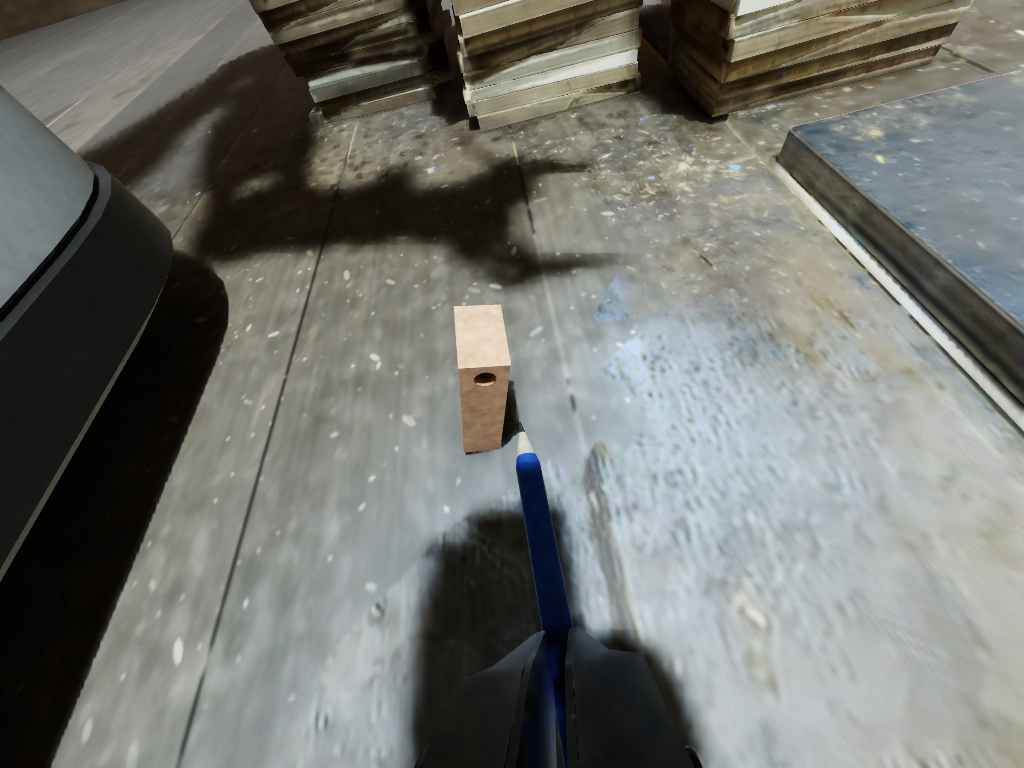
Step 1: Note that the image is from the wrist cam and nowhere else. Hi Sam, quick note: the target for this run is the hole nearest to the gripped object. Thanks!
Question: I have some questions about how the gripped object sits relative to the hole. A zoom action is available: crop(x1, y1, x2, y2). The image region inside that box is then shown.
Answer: crop(390, 270, 640, 520)
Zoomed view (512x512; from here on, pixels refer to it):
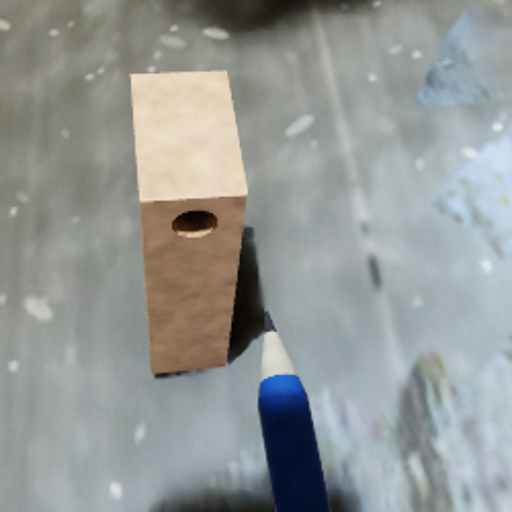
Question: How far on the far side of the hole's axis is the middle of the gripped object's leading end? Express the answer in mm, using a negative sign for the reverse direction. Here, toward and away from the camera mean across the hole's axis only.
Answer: -7.6
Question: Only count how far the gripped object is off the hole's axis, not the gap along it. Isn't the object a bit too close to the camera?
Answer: Yes
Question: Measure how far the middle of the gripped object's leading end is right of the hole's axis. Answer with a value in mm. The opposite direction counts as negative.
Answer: 9.9
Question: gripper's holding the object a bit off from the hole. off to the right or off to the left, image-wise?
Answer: to the right
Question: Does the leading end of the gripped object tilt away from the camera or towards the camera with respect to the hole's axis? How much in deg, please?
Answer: Towards, 1 degree
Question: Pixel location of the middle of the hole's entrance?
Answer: (195, 224)
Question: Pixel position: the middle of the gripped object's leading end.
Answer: (266, 311)
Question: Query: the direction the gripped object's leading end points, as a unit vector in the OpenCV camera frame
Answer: [-0.15, -0.82, 0.55]
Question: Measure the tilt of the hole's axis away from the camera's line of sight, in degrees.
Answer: 55 degrees
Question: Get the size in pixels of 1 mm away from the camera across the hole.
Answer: 3.1
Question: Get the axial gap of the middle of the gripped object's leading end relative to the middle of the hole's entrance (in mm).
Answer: 24.1 mm
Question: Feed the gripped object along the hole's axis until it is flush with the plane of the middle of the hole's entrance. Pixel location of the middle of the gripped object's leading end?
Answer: (245, 191)
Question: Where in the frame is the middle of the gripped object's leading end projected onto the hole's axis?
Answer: (209, 342)
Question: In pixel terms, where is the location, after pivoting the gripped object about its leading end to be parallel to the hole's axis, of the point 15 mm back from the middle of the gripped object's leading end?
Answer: (281, 401)
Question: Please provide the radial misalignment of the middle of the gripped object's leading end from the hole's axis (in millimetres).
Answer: 12.5 mm
